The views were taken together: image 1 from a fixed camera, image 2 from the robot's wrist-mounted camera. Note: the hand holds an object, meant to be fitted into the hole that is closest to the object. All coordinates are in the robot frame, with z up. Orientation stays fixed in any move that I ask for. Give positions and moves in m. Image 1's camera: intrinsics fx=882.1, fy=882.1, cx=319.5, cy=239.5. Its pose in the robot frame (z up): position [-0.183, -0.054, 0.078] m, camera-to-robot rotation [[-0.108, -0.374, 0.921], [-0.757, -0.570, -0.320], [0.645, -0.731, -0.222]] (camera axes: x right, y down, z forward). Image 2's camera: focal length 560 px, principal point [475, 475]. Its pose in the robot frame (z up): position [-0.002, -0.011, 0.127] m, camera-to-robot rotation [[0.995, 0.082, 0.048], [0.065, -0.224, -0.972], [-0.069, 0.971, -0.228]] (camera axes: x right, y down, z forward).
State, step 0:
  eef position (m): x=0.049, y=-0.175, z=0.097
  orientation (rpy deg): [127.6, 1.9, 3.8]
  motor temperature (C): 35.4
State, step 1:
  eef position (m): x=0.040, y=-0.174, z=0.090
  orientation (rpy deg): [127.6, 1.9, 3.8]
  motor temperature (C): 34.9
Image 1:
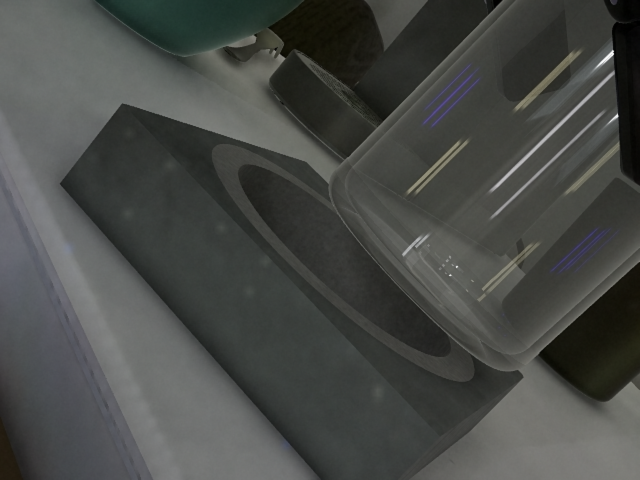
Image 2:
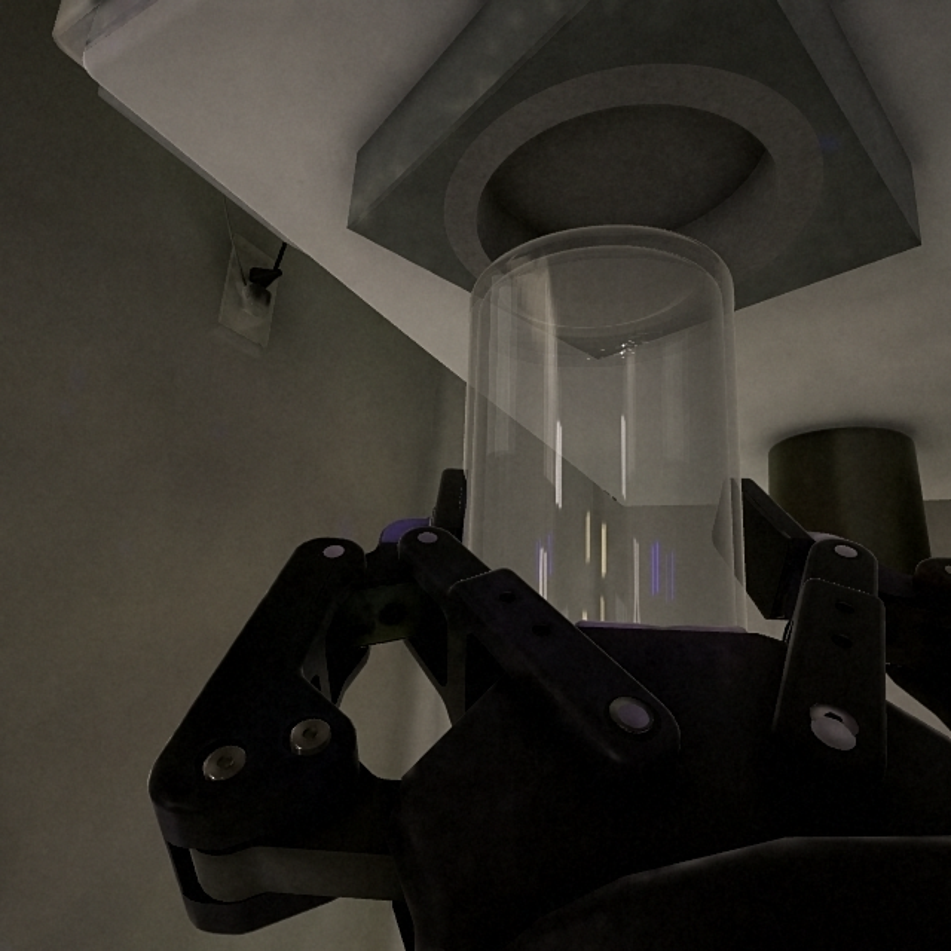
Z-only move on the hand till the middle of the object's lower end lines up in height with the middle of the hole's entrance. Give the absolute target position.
x=0.040, y=-0.174, z=0.084
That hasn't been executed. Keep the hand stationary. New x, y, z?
x=0.040, y=-0.174, z=0.090
